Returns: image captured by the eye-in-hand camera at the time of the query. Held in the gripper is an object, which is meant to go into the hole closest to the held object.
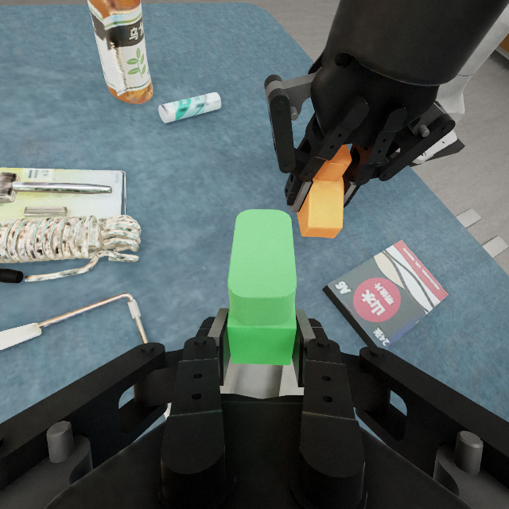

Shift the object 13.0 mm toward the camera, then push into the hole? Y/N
No. That move goes the wrong way. Swing the object's tail end 5° away from the camera, pivoting on its leading end. Roll it 9° clockwise, as seen from its tail end. Move the object 13.0 mm away from the camera. Then slide it straight in.
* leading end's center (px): (262, 314)
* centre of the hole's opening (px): (260, 361)
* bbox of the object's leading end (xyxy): [231, 275, 291, 366]
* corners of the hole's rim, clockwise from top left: (247, 323), (288, 330), (277, 409), (227, 398)
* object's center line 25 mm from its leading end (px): (262, 288)
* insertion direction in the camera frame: [0.00, 0.78, 0.63]
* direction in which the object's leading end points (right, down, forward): [0.00, 0.72, 0.69]
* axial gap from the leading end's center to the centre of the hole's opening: 72.0 mm
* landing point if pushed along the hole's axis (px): (261, 376)
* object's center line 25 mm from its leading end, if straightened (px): (262, 285)
